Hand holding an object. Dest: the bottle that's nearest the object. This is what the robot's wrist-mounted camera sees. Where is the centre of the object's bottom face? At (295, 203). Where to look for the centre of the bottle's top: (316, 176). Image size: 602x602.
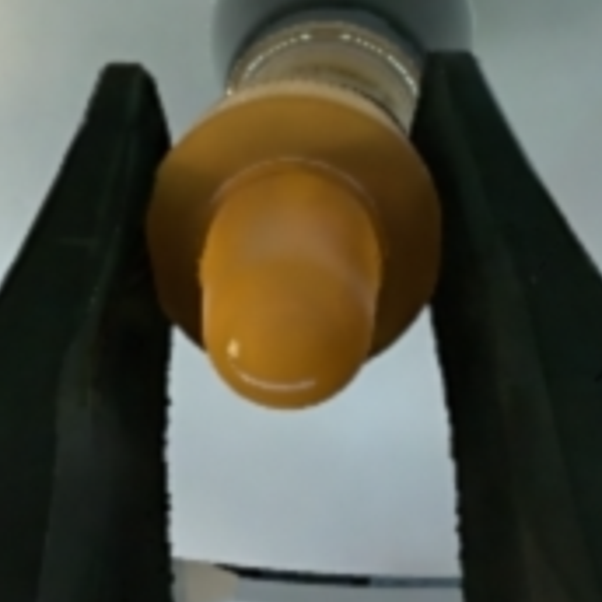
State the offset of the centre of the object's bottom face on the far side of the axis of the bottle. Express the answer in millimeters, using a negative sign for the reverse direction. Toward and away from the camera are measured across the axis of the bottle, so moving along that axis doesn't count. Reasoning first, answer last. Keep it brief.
Leading end at (295, 203), bottle at (316, 176)
Gap along the axis ≈ 5.0 mm
Pushed straight on, it lands at (299, 186)
Its miss has a component of 13.4 px further from the camera
Scale that way ≈ 7.16 px/mm
Offset = 13.4 / 7.16 = 1.9 mm
Final answer: +1.9
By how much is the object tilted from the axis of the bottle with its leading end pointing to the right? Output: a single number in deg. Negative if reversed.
-2
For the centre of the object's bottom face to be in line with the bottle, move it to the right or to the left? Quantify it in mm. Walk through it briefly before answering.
Leading end at (295, 203), bottle at (316, 176)
Gap along the axis ≈ 5.0 mm
Pushed straight on, it lands at (299, 186)
Its miss has a component of 15.3 px to the left
Scale that way ≈ 8.0 px/mm
Offset = 15.3 / 8.0 = 1.9 mm
Final answer: 1.9 mm right
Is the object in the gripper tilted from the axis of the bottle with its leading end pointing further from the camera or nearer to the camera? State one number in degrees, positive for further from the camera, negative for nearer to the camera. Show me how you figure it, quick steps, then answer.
If it were straight, the object would be seen about 27° from end-on
It's seen about 13° from end-on
Its tail end leans 27 - 13 = 14° nearer to the camera, so its leading end points further from the camera
Final answer: +14
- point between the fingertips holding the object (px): (289, 105)
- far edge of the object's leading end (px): (271, 320)
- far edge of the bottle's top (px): (298, 261)
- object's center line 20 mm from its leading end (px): (292, 248)
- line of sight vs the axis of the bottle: 25°
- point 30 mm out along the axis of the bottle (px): (291, 308)
